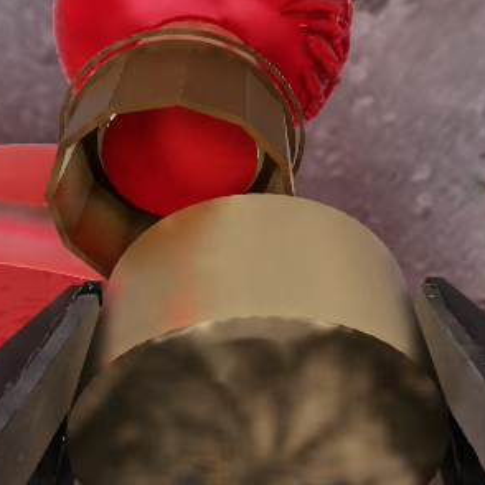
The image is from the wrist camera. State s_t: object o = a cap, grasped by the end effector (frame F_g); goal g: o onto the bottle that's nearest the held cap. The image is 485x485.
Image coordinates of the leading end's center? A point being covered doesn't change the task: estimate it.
(256, 312)

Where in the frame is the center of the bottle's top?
(172, 206)

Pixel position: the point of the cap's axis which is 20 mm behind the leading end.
(259, 436)

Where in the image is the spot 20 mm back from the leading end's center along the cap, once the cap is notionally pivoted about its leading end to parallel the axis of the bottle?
(258, 437)

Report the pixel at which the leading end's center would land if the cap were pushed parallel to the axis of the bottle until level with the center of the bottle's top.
(256, 255)

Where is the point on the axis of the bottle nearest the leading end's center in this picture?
(163, 259)

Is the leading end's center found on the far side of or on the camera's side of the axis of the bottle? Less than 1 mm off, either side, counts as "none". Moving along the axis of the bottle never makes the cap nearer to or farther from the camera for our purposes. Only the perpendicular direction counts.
far side

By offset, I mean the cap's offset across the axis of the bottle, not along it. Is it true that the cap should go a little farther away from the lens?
No

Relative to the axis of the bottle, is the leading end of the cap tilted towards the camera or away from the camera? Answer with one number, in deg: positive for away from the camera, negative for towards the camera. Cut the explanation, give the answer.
+1
